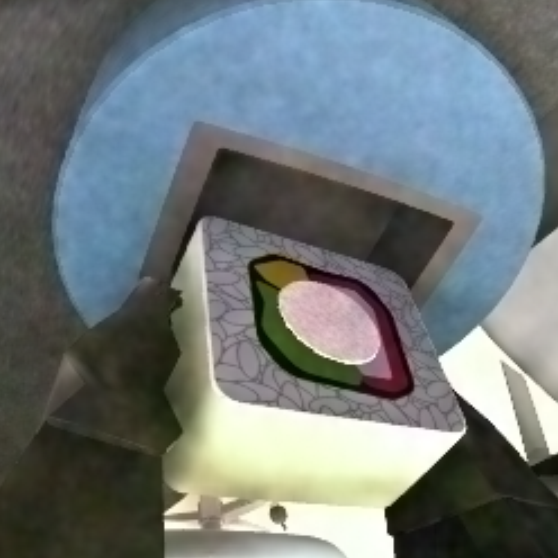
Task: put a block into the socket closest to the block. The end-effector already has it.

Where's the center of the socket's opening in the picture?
(313, 251)
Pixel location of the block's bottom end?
(280, 290)
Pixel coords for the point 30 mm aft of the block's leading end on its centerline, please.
(311, 435)
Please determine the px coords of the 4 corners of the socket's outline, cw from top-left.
(219, 145), (457, 219), (383, 330), (165, 283)
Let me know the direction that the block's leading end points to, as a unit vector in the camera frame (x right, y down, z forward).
[-0.15, -0.59, 0.79]
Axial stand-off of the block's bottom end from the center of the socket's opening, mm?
2.3 mm
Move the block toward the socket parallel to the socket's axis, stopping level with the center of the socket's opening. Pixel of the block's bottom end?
(278, 281)
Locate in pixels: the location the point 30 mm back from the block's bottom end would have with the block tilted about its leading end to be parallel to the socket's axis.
(310, 436)
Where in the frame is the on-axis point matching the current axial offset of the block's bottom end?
(316, 259)
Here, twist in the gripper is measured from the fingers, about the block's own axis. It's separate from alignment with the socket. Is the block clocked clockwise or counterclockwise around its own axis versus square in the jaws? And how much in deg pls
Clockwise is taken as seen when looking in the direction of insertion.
Counterclockwise, 4.6 deg
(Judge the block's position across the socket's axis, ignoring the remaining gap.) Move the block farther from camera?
No
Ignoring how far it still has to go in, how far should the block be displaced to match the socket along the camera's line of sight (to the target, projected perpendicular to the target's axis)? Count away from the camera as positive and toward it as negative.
-4.7 mm
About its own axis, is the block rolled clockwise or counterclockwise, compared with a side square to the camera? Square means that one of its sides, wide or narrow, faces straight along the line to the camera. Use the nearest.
Clockwise
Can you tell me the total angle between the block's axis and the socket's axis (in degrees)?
0.3 deg
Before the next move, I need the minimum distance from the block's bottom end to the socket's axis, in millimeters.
8.4 mm
